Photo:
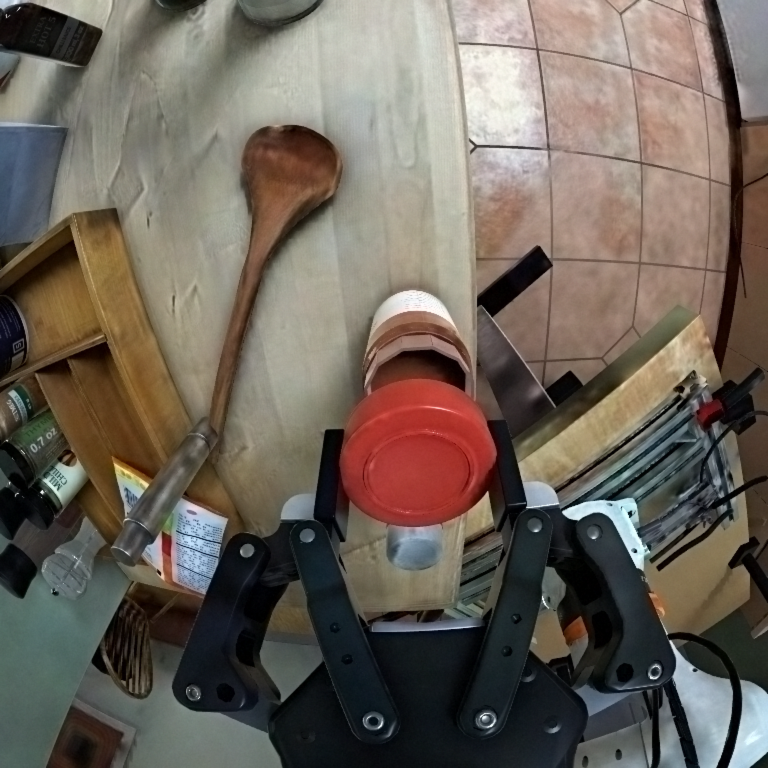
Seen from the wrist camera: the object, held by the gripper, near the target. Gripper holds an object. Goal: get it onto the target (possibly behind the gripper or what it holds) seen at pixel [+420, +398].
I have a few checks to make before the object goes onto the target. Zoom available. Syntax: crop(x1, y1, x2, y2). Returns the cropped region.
crop(330, 270, 610, 550)
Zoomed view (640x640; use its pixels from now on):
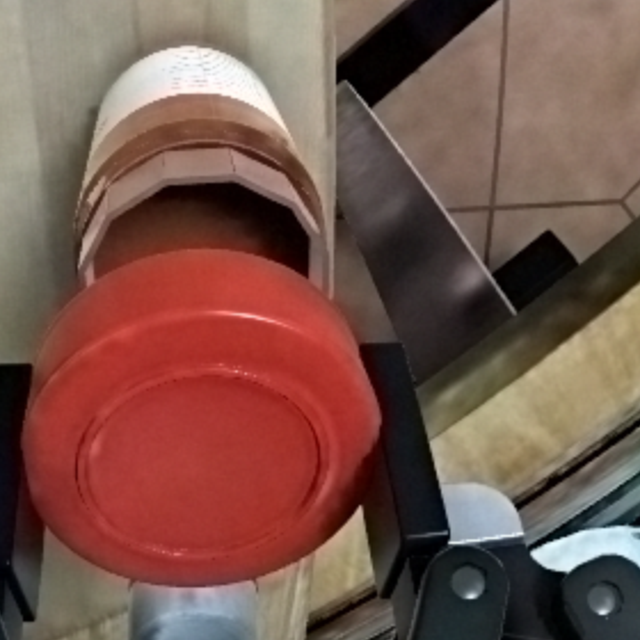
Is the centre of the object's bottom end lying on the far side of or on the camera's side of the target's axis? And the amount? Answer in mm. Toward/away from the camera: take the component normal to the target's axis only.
4.4 mm to the far side
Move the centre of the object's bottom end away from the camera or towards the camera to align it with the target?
Towards
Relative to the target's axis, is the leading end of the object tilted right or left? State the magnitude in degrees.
1° left
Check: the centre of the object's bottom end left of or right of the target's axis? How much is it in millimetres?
3.3 mm left
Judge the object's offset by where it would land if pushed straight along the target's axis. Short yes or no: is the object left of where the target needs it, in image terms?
Yes
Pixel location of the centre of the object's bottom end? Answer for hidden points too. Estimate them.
(196, 398)
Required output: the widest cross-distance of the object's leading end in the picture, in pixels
331
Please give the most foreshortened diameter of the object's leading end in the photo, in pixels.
269
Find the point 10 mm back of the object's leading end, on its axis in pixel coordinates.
(200, 435)
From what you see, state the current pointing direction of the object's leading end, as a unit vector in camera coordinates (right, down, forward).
[0.02, -0.45, 0.89]
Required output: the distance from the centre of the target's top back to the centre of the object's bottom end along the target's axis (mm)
28.0
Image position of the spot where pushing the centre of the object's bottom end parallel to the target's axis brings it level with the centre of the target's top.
(190, 314)
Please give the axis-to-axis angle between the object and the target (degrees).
1
